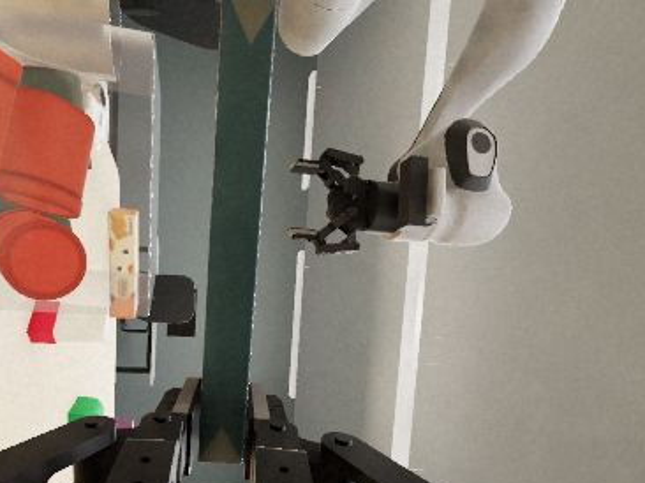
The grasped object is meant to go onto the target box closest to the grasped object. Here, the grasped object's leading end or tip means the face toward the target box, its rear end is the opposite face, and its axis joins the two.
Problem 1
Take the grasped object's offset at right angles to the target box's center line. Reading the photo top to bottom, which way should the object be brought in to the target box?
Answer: Toward the top
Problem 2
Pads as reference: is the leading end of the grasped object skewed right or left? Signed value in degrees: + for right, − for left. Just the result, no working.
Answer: -88
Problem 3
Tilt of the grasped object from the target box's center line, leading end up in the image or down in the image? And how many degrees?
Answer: Down, 1°
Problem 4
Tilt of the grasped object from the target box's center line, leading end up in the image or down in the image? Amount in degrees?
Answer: Down, 1°
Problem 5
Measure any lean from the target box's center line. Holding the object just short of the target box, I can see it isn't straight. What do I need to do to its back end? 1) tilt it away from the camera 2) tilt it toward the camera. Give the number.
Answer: 1
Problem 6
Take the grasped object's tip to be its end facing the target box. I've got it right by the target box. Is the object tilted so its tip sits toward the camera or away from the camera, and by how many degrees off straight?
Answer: Tip away from the camera, 12°
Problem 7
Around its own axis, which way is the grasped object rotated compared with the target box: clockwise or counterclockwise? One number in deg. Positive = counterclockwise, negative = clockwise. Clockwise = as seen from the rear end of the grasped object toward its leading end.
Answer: -6
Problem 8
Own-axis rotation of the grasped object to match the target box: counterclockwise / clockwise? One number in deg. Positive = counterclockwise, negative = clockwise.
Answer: 6
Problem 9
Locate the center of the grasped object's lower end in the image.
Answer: x=220, y=253
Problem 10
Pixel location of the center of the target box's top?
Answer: x=155, y=191
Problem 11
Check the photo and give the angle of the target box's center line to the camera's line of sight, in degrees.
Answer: 88°
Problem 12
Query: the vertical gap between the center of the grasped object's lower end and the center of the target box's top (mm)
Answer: 28 mm
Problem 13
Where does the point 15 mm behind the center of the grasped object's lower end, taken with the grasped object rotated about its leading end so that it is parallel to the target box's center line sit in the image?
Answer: x=253, y=256
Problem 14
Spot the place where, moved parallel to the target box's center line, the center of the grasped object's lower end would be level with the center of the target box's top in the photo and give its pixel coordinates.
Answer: x=154, y=248
